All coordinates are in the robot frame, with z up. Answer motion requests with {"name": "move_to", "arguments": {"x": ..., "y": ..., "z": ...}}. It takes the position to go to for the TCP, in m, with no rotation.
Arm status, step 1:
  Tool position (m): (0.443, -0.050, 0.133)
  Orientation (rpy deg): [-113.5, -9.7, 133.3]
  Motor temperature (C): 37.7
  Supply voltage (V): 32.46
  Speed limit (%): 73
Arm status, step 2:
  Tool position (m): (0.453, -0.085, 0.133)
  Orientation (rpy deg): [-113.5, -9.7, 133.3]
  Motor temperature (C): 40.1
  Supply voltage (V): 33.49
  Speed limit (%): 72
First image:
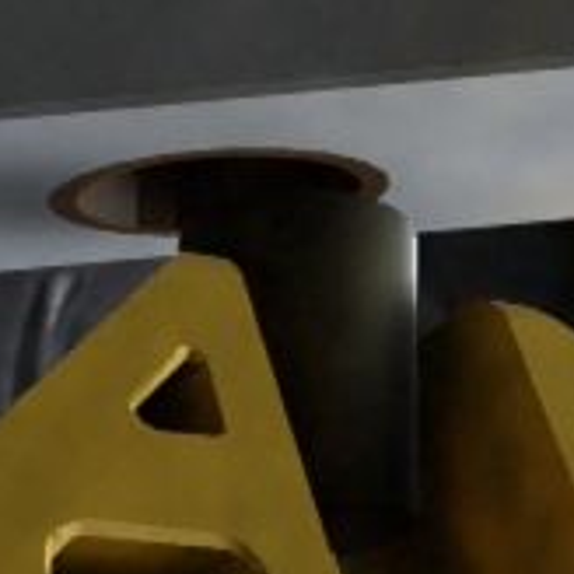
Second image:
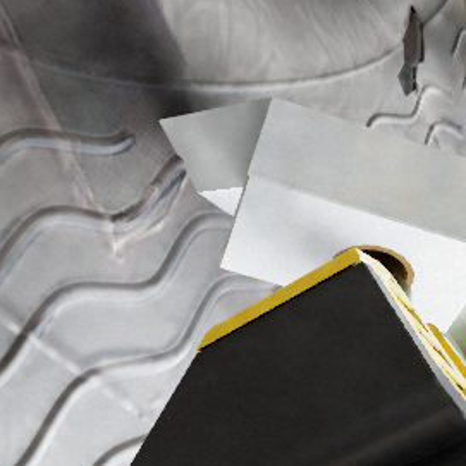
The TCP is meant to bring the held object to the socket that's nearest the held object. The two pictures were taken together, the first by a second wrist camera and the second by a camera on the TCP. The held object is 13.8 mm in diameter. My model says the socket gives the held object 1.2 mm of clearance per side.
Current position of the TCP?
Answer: (0.453, -0.085, 0.133)
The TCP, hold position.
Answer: {"name": "move_to", "arguments": {"x": 0.453, "y": -0.085, "z": 0.133}}
